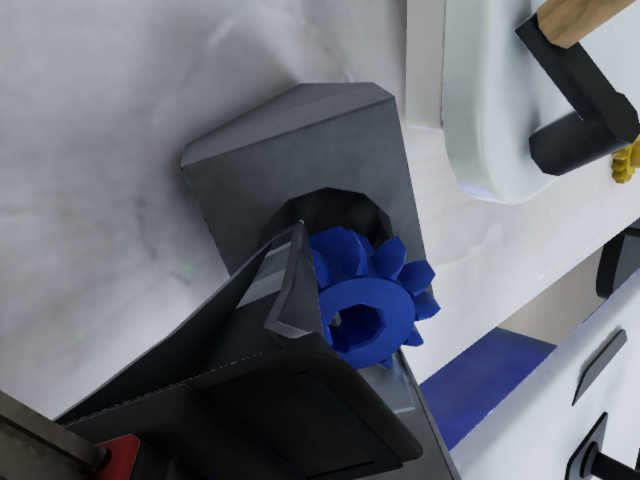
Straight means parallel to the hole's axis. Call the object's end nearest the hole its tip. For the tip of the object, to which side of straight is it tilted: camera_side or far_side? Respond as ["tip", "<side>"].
["tip", "camera_side"]
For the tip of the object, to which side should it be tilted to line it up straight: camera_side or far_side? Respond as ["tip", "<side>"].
["tip", "far_side"]
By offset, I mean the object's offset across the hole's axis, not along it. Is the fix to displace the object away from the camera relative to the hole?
No
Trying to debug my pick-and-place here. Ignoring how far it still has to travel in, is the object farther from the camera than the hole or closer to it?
Farther
